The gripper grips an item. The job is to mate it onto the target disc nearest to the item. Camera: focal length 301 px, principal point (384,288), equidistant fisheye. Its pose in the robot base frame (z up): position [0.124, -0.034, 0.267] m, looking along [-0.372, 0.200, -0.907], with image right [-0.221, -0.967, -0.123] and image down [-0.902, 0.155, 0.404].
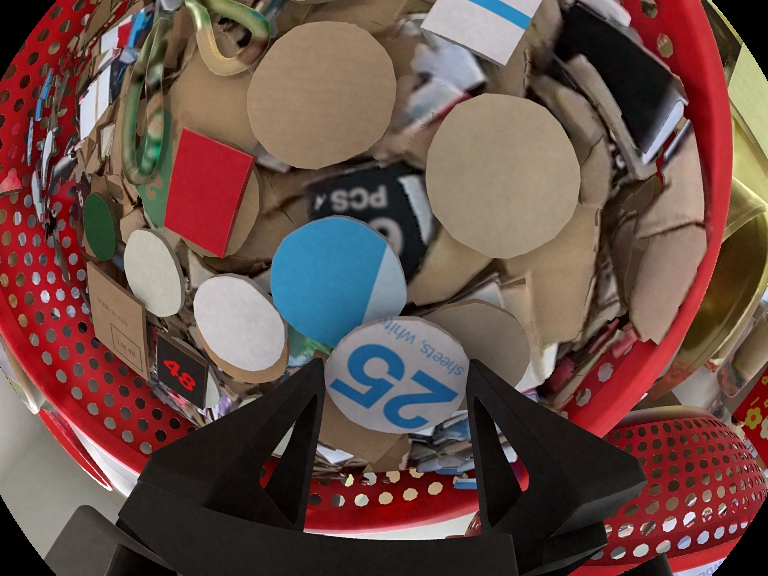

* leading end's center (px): (397,379)
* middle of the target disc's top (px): (464,365)
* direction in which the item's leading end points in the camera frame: [0.03, -0.32, 0.95]
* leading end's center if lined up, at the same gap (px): (465,371)
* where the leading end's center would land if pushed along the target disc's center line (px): (398,372)

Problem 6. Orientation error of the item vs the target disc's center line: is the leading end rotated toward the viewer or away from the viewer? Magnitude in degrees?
5.0° away

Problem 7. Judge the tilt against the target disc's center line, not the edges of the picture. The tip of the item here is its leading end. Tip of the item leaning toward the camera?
No

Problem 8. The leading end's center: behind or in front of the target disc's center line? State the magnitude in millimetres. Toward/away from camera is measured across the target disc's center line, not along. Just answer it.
3.1 mm behind

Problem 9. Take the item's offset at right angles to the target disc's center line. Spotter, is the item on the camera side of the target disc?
No

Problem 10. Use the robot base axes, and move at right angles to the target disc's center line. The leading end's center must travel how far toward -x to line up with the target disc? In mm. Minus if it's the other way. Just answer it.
0.5

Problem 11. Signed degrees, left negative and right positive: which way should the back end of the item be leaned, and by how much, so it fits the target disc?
-5.6°

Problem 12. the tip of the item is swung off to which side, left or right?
left

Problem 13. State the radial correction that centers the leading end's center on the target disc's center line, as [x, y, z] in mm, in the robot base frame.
[-0.5, -27.9, 0.0]

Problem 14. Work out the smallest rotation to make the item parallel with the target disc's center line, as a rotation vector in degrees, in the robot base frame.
[-6, -4, 0]
